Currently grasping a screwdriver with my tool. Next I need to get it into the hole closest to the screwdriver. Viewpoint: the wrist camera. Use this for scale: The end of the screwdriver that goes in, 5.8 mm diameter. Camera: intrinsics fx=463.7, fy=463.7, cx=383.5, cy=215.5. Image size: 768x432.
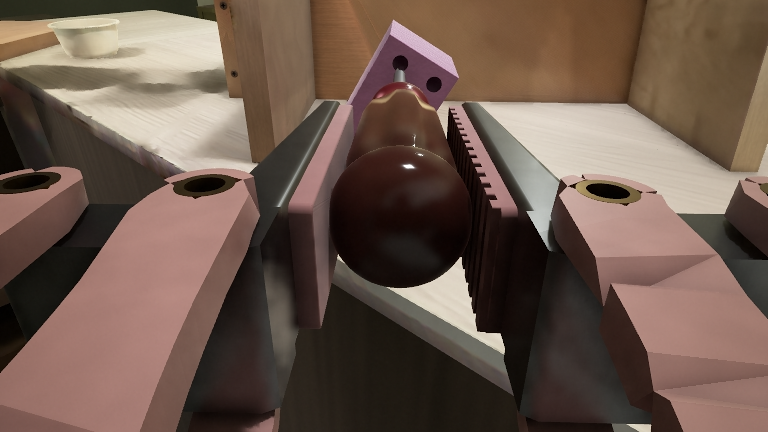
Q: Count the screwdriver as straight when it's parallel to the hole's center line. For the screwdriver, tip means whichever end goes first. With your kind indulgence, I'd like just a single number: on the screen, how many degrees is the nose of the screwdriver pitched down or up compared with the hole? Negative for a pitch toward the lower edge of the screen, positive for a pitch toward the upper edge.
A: -6°
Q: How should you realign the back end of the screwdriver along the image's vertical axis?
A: Tilt it down
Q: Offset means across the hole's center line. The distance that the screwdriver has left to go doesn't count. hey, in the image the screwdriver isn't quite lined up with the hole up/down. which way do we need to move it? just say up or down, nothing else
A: up
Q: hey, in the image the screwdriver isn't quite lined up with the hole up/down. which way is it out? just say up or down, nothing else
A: down
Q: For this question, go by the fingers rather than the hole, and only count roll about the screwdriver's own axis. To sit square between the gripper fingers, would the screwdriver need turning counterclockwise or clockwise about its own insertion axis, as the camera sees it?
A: Counterclockwise
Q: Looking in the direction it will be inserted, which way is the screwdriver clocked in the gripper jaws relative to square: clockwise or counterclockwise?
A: Clockwise
